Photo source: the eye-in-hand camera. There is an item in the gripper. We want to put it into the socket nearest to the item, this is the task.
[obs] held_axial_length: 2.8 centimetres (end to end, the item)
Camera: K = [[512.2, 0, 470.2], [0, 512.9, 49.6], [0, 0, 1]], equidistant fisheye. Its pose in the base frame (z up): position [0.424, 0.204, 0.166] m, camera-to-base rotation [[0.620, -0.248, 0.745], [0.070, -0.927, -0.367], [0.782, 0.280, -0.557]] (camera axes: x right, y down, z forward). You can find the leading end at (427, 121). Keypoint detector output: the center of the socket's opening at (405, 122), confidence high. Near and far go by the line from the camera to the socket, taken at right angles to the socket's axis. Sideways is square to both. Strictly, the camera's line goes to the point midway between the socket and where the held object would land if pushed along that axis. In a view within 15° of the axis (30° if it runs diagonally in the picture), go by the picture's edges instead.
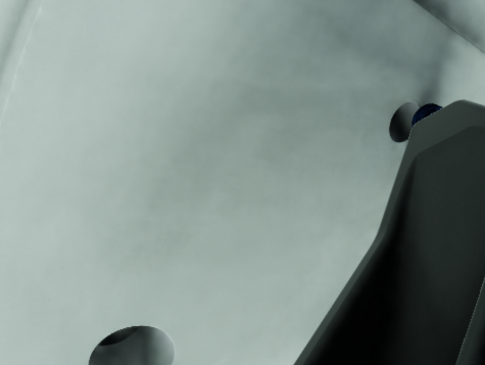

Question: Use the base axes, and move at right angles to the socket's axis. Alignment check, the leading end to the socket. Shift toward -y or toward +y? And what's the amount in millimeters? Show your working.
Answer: Move toward the bottom of the picture ≈ 2.4 mm, along [-0.62, -0.79, 0.00]
Move further from the camera ≈ -3.9 mm, along [0.79, -0.62, 0.00]
y: 2.4 × -0.79 + -3.9 × -0.62 = 0.5 mm
=> 0.5 mm +y
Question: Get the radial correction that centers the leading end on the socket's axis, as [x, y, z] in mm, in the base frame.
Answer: [-4.5, 0.5, 0.0]
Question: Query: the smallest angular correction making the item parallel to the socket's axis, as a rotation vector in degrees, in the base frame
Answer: [15, 20, 0]
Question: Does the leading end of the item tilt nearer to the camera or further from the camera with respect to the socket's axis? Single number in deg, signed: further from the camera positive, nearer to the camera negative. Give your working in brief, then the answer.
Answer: If it were straight, the item would be seen about 55° from end-on
It's seen about 30° from end-on
Its rear end leans 55 - 30 = 25° nearer to the camera, so its leading end points further from the camera
=> 25
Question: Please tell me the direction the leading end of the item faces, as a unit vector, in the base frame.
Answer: [0.33, -0.25, -0.91]
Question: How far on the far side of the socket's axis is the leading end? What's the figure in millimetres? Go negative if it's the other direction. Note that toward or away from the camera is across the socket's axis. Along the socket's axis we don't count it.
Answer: 3.9
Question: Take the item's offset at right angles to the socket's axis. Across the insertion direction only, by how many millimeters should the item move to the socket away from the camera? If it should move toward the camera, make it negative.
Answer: -3.9 mm
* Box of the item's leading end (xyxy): [410, 102, 444, 139]
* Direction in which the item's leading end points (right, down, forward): [-0.52, -0.11, 0.85]
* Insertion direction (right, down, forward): [-0.78, -0.28, 0.56]
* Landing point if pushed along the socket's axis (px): (420, 117)
